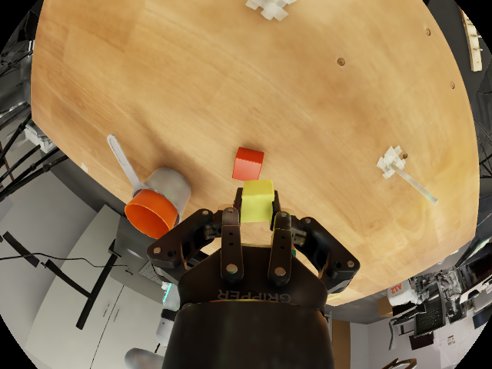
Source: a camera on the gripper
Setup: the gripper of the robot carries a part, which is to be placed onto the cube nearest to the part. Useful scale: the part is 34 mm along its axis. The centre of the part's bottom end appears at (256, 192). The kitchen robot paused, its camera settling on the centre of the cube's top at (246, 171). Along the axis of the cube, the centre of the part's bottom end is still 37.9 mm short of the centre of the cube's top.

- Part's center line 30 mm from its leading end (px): (256, 206)
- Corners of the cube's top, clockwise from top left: (234, 157), (262, 163), (257, 184), (231, 178)
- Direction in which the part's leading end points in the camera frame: [0.06, -0.40, 0.91]
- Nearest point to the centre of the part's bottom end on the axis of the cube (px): (240, 191)
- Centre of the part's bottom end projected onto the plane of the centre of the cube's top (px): (260, 171)

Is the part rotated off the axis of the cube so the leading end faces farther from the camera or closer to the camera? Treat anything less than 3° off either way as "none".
Farther

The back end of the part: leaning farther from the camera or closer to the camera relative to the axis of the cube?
Closer

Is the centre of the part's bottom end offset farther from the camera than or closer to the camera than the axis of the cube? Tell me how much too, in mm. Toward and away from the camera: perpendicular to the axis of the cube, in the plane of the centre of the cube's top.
Closer, 4.8 mm

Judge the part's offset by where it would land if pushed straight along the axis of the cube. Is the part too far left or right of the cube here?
right

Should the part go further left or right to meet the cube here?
left
